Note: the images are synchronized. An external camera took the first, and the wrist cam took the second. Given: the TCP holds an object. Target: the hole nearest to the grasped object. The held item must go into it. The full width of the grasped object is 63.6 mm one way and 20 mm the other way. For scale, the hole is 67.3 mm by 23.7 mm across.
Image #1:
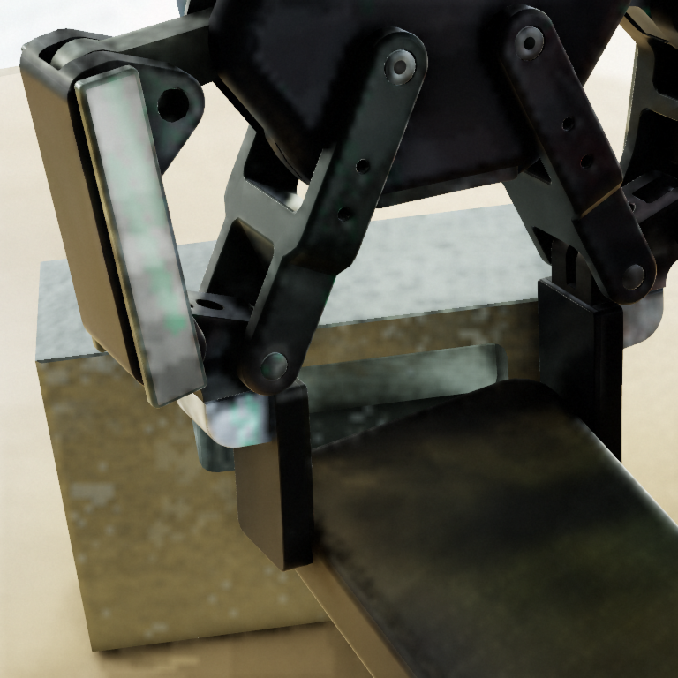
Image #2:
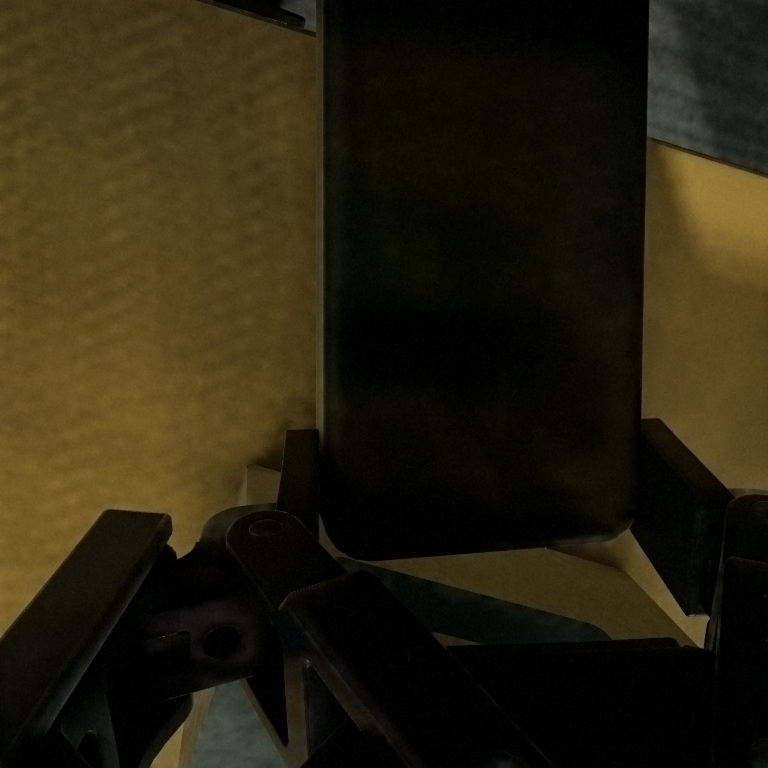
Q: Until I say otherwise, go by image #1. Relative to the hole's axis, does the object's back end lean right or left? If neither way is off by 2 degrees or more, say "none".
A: right
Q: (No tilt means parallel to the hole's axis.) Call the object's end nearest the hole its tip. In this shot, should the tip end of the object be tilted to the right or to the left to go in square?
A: It should be tilted to the right.
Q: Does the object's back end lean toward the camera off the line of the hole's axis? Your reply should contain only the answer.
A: no
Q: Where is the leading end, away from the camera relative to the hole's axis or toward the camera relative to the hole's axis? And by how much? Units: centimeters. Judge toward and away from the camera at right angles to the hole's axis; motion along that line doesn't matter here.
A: away, 0.17 cm
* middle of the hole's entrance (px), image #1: (352, 408)
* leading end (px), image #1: (402, 447)
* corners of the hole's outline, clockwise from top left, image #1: (185, 381), (507, 341), (512, 434), (199, 474)
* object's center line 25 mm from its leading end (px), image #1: (461, 519)
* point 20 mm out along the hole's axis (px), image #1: (362, 463)
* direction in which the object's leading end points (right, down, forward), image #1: [-0.44, -0.52, 0.73]
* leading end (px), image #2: (473, 541)
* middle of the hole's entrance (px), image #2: (485, 618)
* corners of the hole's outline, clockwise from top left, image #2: (329, 553), (602, 626), (649, 686), (340, 608)
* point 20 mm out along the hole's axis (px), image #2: (520, 533)
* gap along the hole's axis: 1.53 cm
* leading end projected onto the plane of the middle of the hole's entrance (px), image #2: (447, 606)
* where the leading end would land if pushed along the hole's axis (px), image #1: (392, 406)
